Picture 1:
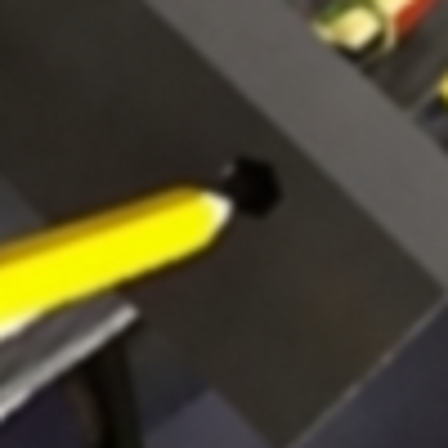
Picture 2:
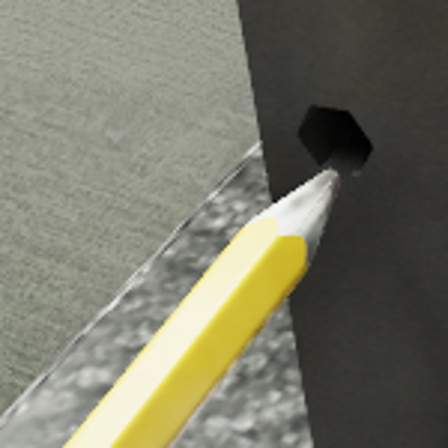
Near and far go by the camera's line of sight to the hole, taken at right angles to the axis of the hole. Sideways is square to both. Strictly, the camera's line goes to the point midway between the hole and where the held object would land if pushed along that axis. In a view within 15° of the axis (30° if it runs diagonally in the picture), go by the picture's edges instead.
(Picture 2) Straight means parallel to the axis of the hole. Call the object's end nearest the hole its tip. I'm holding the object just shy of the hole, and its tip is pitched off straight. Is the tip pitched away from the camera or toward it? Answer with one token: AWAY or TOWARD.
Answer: TOWARD

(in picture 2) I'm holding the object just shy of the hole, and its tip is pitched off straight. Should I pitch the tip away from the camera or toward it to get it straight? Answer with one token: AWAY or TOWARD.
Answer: AWAY

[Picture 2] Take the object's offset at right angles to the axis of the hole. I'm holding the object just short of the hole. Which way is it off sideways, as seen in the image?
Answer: Right.
